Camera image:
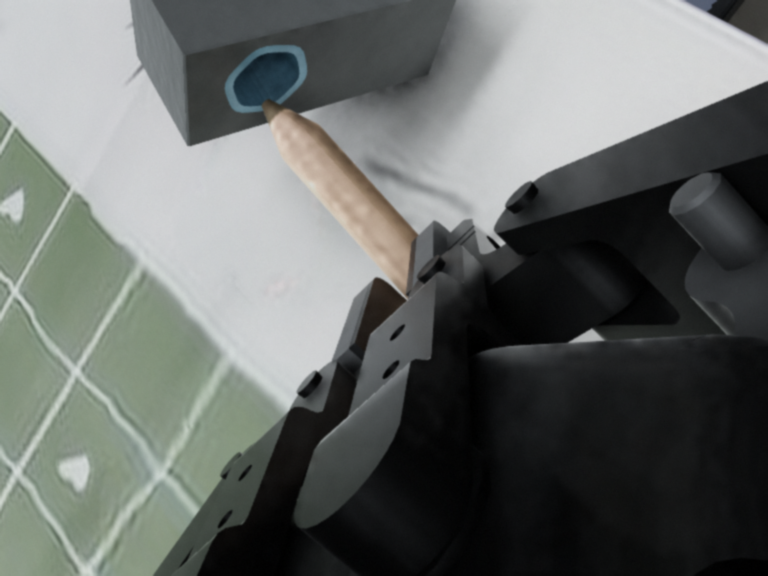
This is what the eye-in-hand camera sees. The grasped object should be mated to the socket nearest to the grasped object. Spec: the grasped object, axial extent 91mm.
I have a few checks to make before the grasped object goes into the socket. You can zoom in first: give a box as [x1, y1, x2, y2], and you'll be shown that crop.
[160, 40, 400, 280]
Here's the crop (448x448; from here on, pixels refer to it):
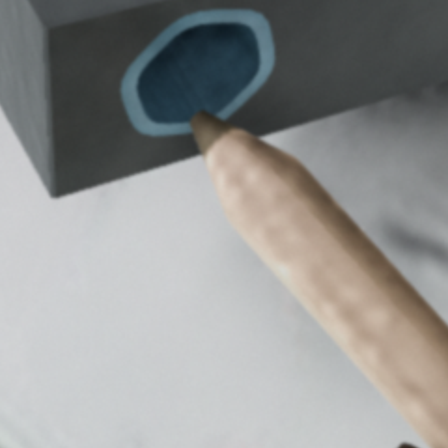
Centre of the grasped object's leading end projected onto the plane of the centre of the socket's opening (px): (186,99)
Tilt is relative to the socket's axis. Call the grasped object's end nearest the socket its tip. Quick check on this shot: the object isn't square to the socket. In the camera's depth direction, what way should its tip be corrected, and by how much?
Away from the camera, 12°
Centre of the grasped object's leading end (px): (197,117)
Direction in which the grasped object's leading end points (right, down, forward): [-0.66, -0.74, 0.09]
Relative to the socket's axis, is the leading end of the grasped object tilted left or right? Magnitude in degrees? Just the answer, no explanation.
10 deg left
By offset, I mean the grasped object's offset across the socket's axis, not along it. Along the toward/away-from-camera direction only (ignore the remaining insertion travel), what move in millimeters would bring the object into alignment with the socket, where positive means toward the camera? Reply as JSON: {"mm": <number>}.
{"mm": 3}
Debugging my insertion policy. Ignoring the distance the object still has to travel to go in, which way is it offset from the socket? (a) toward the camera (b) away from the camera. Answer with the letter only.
b
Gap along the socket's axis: 3 mm
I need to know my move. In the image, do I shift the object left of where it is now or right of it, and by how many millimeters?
Right of it, 3 mm
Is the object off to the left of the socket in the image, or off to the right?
It's off to the left.
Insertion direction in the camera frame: [-0.50, -0.81, 0.30]
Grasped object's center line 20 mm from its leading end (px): (300,232)
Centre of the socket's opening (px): (200,74)
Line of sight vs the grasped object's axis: 67 deg
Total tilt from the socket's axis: 16 deg
